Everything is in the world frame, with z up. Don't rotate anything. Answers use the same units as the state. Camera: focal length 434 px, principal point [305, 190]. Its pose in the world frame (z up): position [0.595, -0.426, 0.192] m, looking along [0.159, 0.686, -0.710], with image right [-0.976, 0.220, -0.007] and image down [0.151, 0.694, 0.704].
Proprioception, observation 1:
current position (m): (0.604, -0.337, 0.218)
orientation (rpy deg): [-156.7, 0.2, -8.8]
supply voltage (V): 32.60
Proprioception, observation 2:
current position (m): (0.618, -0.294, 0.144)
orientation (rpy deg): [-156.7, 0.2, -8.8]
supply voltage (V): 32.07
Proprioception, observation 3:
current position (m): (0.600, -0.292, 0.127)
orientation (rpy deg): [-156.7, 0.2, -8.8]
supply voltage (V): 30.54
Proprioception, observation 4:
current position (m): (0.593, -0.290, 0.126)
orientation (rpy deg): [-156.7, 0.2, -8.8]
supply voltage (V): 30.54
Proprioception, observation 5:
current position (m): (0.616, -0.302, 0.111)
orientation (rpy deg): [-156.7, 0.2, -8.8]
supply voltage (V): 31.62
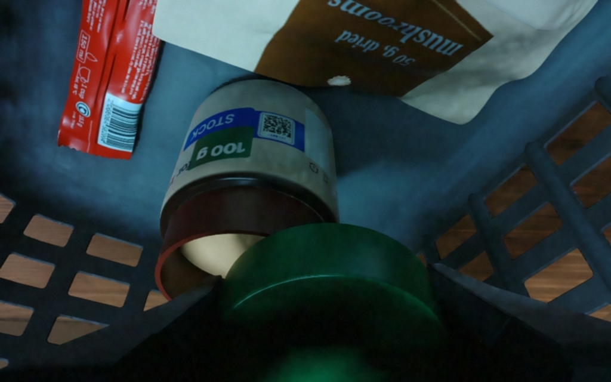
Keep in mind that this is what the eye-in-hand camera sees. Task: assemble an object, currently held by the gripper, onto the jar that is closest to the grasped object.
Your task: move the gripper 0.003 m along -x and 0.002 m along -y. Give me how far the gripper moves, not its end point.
(-0.003, -0.002, 0.000)
